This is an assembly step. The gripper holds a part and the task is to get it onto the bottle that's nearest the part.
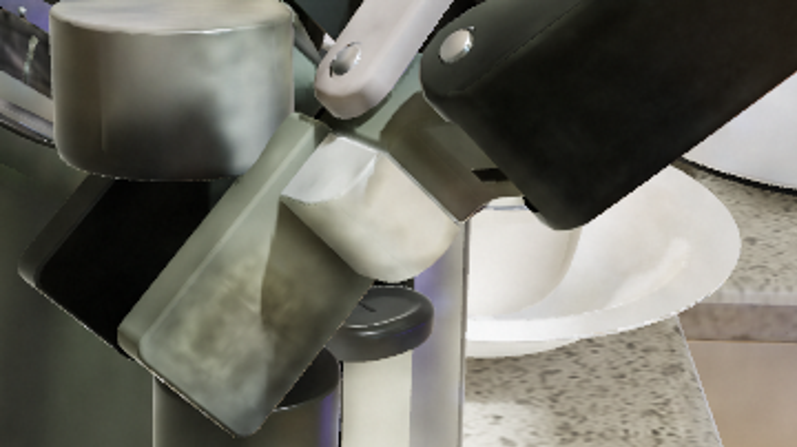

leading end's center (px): (175, 154)
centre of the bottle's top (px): (248, 365)
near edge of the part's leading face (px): (172, 183)
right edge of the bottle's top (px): (342, 366)
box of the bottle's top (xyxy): [151, 322, 341, 411]
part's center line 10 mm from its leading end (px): (173, 77)
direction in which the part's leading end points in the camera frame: [-0.04, 0.95, 0.31]
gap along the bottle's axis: 26.5 mm
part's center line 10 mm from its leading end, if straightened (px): (175, 81)
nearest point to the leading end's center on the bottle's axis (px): (251, 180)
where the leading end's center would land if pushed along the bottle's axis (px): (174, 336)
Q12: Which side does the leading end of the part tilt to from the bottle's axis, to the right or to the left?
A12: right
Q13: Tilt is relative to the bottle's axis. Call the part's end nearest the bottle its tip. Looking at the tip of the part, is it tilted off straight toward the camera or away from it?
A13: Toward
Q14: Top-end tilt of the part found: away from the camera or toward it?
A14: The top end is tilted 8° away from the camera.
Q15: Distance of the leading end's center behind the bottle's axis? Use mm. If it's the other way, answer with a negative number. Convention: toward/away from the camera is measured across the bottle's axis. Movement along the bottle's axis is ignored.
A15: 8.1
